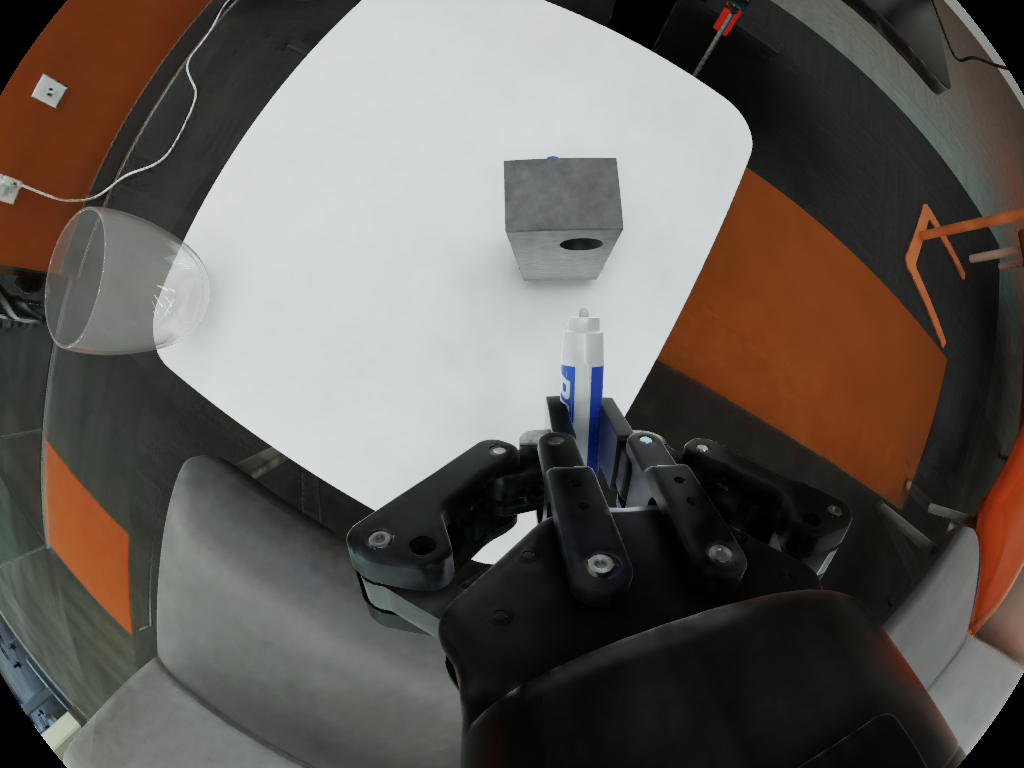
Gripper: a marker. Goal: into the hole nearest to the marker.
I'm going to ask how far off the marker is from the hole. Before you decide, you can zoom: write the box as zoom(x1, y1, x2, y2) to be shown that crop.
zoom(390, 190, 740, 540)
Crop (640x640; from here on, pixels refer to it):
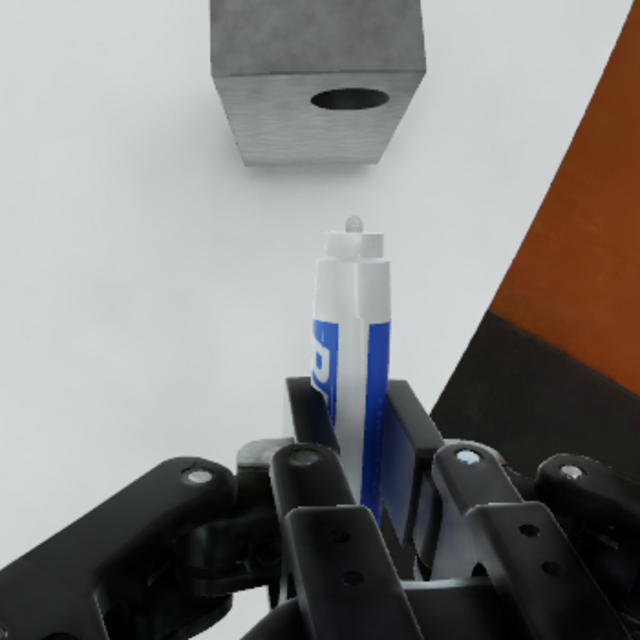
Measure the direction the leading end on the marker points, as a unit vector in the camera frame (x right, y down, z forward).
[0.00, -0.98, -0.20]
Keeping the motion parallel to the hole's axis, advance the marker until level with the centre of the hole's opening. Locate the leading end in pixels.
(348, 84)
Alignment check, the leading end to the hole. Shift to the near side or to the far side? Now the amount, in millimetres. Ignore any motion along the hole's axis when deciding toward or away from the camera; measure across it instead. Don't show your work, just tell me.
11.6 mm to the far side
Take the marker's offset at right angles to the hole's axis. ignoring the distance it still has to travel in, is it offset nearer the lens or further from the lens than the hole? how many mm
nearer the lens, 11.6 mm
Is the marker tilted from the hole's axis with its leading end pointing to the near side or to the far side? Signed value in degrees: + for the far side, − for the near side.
-8.2
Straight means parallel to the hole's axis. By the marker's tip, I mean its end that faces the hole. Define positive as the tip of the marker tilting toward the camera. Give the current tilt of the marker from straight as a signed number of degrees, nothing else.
8.2
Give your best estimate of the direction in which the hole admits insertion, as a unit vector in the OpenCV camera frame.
[-0.02, -1.00, -0.05]
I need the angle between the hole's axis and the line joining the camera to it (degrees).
73.6
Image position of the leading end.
(354, 215)
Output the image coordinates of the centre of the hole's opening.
(350, 99)
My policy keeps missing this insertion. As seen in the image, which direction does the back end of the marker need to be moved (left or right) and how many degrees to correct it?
Right, 2.9 degrees
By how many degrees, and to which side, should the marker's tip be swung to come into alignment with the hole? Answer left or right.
2.9 degrees, left
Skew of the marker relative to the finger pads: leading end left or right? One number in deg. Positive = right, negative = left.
-0.7
